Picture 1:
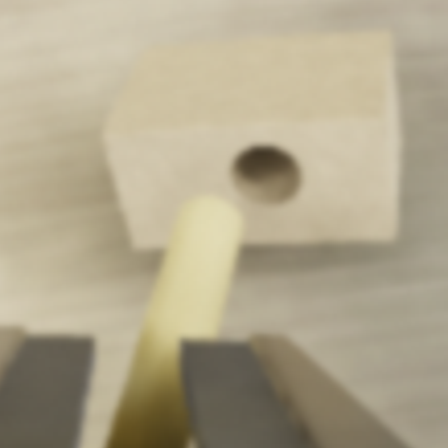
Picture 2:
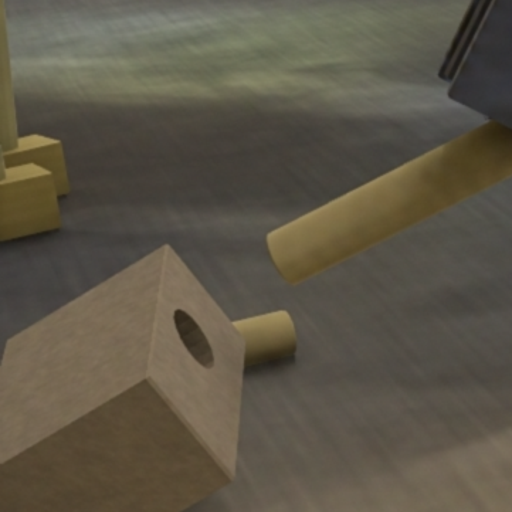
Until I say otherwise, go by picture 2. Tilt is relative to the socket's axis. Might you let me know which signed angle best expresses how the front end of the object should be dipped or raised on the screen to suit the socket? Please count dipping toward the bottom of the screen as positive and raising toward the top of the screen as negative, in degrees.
+4°
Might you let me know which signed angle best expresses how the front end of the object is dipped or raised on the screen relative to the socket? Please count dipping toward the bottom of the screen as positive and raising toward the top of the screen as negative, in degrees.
-4°
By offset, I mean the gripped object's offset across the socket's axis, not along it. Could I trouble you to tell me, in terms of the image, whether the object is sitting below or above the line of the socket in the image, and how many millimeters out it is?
Above, 3.8 mm
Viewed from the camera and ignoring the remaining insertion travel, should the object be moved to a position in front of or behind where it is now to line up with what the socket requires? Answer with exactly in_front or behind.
behind
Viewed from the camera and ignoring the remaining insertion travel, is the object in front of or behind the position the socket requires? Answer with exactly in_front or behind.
in_front
